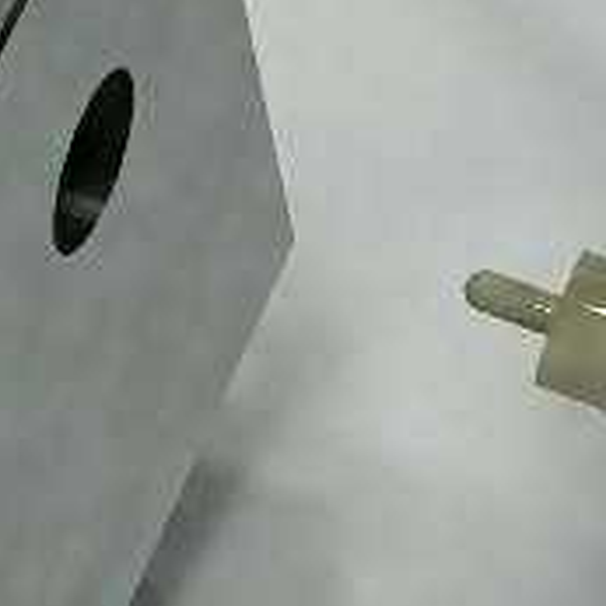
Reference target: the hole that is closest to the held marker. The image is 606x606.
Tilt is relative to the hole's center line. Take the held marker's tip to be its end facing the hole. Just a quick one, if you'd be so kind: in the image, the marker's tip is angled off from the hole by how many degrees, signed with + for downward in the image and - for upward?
-2°
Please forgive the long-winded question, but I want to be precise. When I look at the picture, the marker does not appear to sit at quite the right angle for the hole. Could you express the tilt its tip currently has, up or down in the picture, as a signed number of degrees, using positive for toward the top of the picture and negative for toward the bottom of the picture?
+2°
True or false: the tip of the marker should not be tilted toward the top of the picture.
True
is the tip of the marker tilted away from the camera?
no
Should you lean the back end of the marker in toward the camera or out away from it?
toward
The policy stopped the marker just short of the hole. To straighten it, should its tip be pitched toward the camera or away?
Its tip should be pitched away from the camera.
